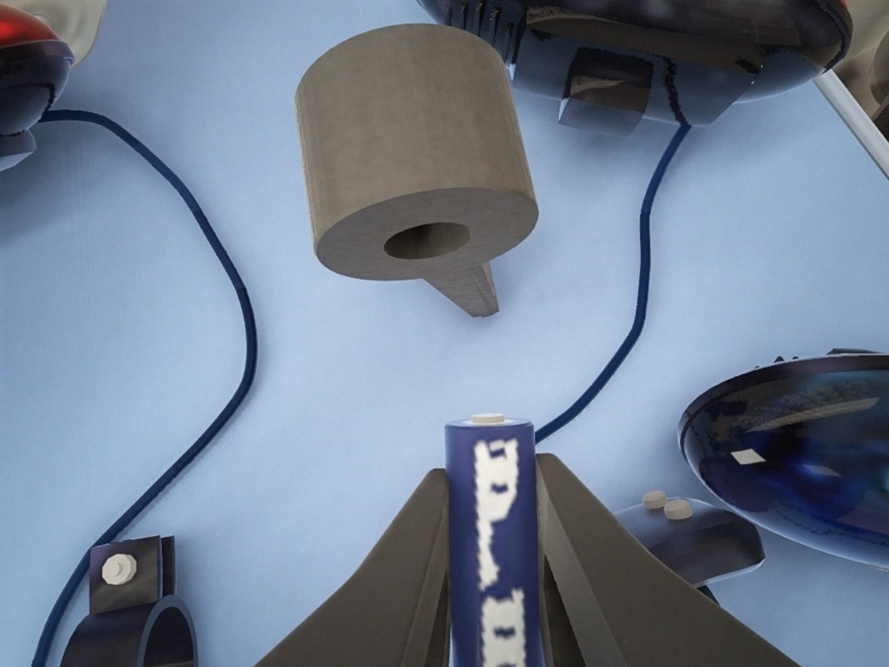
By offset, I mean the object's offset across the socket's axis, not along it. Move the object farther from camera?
Yes
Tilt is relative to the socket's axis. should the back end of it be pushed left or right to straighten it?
right
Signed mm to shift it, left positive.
4.4 mm
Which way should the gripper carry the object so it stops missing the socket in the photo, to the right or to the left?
It should carry it to the left.
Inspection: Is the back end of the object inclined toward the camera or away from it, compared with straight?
The back end is inclined 10° away from the camera.
